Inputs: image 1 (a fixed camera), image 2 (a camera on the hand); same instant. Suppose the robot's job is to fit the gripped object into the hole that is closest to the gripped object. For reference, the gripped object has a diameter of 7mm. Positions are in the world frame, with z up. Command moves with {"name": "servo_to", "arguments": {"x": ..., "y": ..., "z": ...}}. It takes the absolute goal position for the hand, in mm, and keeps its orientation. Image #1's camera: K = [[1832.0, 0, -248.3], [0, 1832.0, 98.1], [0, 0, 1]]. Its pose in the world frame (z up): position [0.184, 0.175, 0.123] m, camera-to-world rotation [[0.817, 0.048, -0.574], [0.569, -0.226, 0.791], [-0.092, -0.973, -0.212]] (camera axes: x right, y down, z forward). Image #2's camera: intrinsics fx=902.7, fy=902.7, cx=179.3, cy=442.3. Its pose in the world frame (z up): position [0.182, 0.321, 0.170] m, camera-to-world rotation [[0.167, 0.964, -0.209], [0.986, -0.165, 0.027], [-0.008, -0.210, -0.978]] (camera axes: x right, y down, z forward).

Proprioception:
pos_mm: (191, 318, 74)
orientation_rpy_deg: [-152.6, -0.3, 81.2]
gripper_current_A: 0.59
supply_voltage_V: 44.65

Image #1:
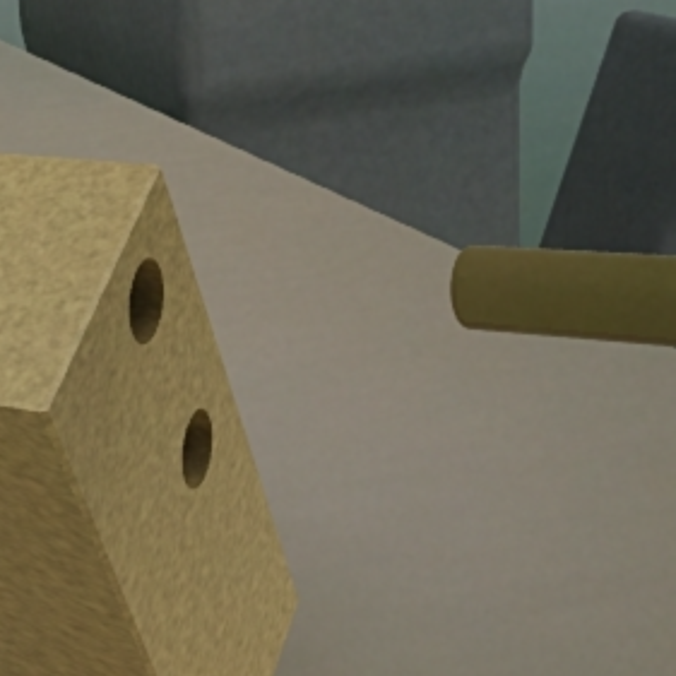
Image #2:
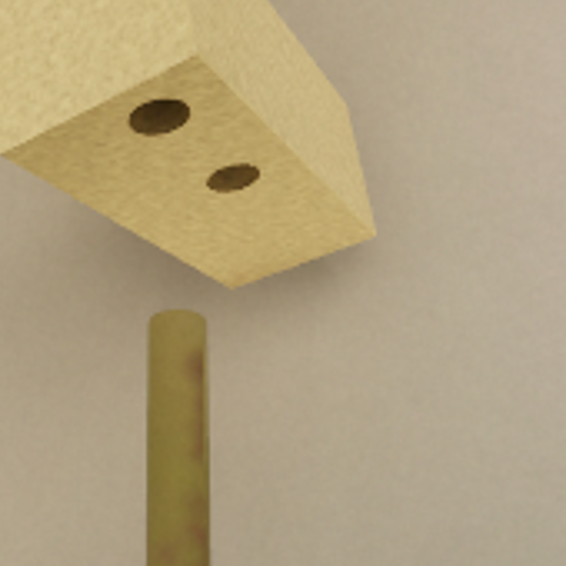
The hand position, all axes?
(191, 318, 74)
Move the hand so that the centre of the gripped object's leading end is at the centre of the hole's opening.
{"name": "servo_to", "arguments": {"x": 161, "y": 321, "z": 68}}
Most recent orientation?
[-152.6, -0.3, 81.2]
